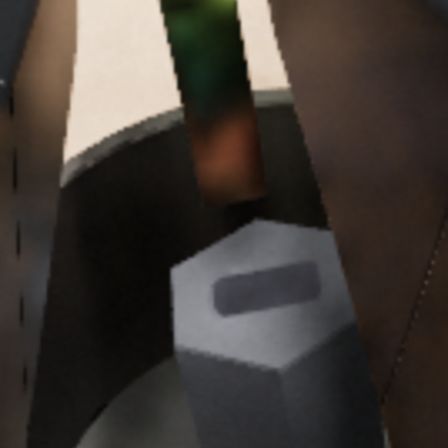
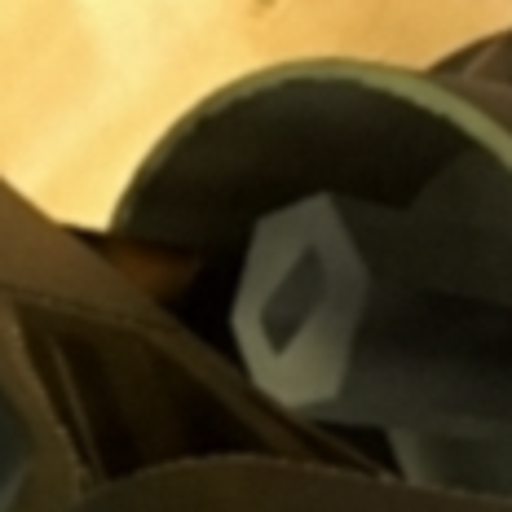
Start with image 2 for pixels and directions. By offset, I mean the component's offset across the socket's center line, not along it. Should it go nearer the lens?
Yes
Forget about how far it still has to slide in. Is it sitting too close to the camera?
No
